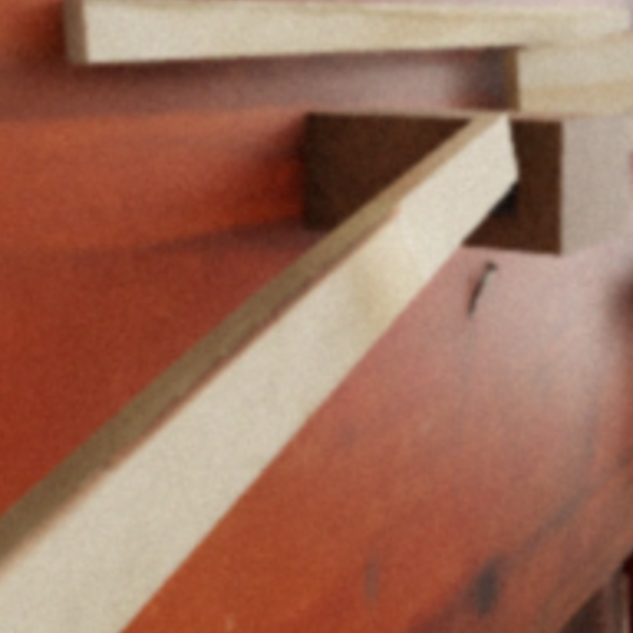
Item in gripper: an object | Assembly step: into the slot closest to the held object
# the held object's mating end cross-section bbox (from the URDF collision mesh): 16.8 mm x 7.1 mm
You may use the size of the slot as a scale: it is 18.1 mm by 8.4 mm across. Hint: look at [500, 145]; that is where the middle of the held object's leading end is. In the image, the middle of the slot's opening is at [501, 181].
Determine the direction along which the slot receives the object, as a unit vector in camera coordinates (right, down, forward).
[0.51, -0.02, 0.86]

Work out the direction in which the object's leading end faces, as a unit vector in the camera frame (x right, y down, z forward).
[0.37, -0.28, 0.89]

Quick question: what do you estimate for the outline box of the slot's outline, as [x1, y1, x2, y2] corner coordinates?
[486, 144, 517, 219]

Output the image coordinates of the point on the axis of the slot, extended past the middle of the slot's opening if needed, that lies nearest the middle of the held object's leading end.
[471, 187]

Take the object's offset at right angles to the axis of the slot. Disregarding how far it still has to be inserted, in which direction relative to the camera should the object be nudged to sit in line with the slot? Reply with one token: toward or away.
away

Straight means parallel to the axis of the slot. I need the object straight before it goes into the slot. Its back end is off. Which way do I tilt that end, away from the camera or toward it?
Away from the camera.

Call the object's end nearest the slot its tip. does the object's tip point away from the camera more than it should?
yes

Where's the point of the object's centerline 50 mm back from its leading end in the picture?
[415, 230]

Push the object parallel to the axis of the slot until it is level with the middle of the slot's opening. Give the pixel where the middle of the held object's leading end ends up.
[530, 141]

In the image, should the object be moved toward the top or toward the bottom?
Bottom

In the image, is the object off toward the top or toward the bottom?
Top

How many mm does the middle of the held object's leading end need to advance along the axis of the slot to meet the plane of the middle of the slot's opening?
15.0 mm

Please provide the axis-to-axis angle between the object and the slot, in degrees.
17°
